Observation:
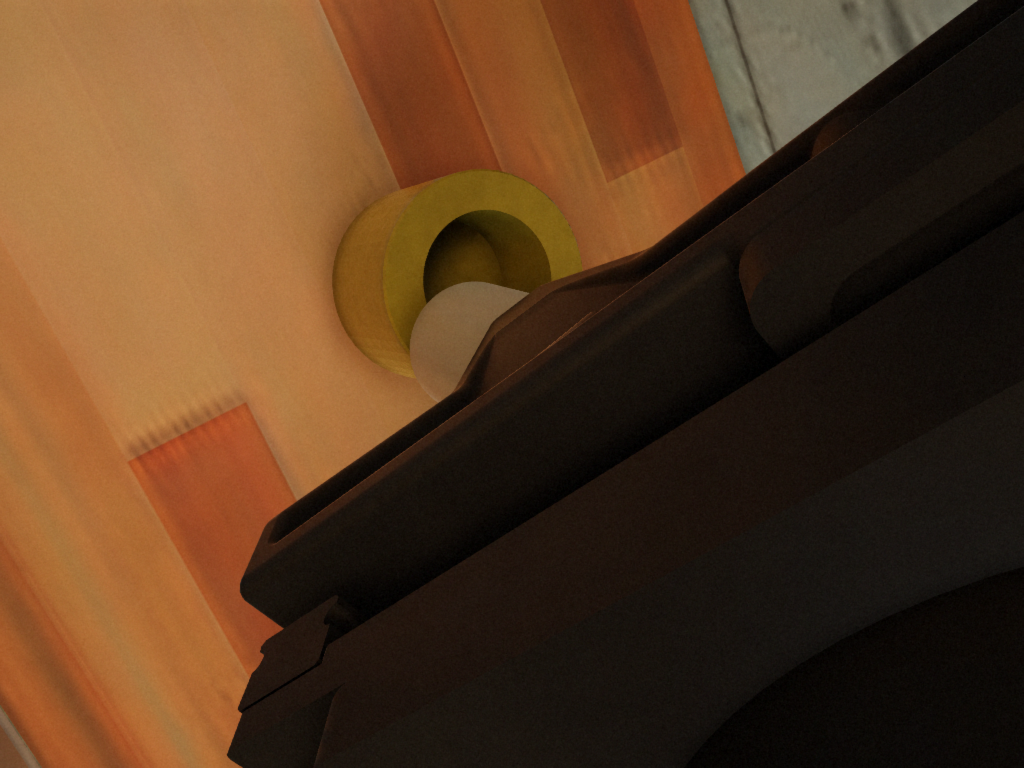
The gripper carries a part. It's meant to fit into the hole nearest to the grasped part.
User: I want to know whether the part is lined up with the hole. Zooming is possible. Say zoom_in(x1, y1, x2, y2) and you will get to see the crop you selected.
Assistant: zoom_in(290, 0, 800, 510)
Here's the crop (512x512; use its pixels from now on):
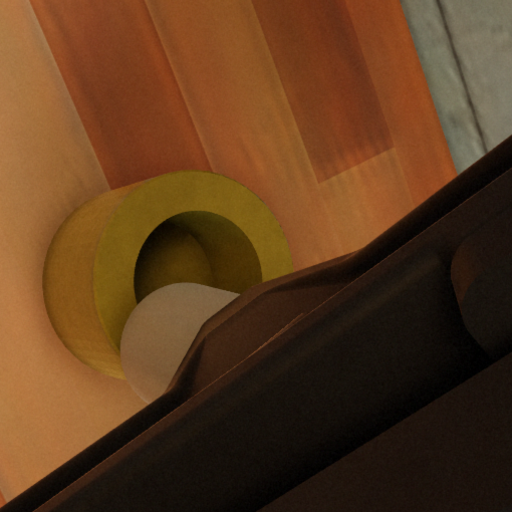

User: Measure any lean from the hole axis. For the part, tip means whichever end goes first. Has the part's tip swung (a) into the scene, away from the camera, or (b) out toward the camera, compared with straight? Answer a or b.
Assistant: a

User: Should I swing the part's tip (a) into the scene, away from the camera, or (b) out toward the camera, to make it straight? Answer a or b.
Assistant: b

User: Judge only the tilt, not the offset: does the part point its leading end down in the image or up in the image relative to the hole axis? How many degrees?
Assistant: Up, 6°

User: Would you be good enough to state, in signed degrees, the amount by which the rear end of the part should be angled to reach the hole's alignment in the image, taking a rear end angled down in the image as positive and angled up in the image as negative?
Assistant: -6°

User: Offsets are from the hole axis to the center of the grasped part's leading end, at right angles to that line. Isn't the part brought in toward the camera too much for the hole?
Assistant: Yes

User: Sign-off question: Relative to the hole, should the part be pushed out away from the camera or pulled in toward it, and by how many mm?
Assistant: Out away from the camera, 5.4 mm

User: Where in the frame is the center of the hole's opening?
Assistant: x=200, y=282

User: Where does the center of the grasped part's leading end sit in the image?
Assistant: x=183, y=348

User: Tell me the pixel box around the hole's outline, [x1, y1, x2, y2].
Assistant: [133, 210, 262, 353]

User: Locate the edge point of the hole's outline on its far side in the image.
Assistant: x=262, y=285

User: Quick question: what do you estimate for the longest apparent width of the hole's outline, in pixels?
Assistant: 143 px

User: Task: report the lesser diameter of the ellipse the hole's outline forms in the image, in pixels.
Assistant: 128 px

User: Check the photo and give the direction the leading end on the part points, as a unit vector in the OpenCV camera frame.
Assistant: [-0.34, -0.18, 0.92]

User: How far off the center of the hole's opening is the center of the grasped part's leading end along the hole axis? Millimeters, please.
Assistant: 4.3 mm

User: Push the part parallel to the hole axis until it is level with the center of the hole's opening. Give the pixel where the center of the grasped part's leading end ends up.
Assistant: x=176, y=347
